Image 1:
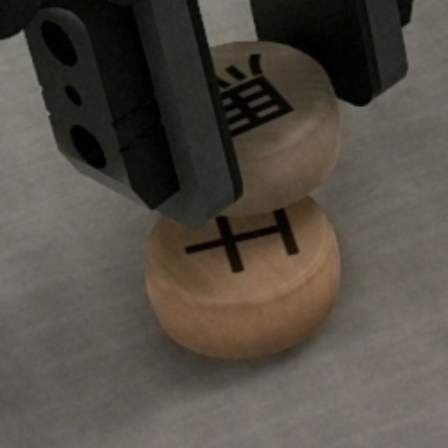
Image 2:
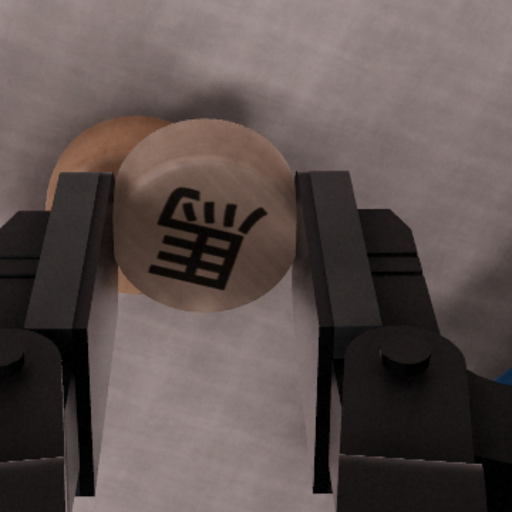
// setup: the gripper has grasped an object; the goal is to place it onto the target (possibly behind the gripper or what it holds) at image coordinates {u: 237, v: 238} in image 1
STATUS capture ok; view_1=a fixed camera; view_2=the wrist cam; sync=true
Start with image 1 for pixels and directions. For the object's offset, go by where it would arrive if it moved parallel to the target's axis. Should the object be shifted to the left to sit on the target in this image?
Yes
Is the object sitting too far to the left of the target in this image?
No
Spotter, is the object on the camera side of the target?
No
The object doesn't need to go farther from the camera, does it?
No, it doesn't.
